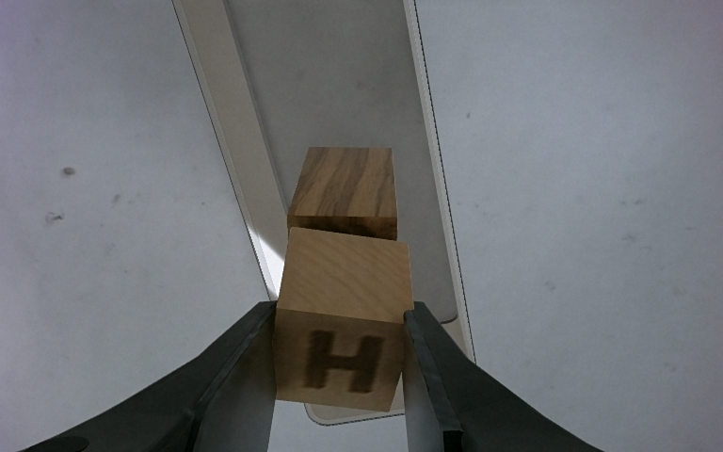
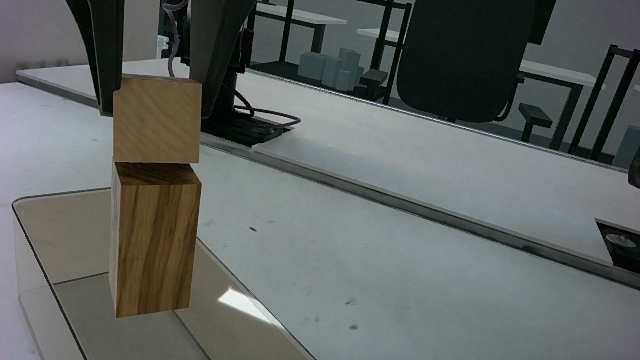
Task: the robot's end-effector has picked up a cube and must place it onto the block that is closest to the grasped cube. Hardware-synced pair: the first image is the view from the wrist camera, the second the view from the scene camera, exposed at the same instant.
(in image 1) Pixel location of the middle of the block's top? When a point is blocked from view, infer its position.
[342, 265]

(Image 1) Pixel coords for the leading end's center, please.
[341, 278]

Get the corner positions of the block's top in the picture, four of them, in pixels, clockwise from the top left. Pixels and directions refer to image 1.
[285, 214], [398, 216], [395, 312], [290, 310]

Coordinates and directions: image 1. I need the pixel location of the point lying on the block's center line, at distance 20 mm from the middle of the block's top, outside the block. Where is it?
[338, 305]

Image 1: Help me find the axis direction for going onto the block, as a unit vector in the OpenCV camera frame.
[0.02, -0.43, 0.90]

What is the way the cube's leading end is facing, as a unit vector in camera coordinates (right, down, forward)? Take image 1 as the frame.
[0.01, -0.58, 0.82]

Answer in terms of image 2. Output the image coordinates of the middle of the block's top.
[156, 169]

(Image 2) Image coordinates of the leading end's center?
[156, 154]

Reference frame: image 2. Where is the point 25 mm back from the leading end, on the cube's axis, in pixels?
[157, 90]

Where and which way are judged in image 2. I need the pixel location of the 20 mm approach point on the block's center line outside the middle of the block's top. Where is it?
[159, 120]

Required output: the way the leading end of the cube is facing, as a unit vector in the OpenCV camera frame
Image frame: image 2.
[-0.09, 0.97, 0.23]

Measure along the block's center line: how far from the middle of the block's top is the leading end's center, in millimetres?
6 mm

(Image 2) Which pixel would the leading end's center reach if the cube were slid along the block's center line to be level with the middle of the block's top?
[155, 168]

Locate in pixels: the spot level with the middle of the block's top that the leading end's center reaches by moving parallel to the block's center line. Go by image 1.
[342, 267]

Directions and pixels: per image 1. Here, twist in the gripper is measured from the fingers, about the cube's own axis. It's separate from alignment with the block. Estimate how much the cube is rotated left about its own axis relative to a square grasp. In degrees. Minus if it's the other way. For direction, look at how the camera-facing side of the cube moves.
-9

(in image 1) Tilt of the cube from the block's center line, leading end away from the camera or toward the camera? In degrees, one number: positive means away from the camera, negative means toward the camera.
-10

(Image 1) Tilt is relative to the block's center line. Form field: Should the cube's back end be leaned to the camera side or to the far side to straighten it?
The back end should be leaned 10° to the camera side.

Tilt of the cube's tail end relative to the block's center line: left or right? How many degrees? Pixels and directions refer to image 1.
right, 2°

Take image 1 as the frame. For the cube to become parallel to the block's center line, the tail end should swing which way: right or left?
left

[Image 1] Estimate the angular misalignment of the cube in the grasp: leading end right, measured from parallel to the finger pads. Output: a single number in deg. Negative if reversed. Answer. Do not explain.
0

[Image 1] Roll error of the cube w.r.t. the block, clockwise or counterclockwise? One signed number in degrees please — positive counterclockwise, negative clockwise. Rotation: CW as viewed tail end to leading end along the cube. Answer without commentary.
-9

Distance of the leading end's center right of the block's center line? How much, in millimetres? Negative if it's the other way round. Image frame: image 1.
0

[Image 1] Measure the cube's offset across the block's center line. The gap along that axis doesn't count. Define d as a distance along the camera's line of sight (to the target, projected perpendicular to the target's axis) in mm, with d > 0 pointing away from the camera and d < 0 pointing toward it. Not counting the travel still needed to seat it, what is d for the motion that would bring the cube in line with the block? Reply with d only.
-1

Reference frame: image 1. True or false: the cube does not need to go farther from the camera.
True
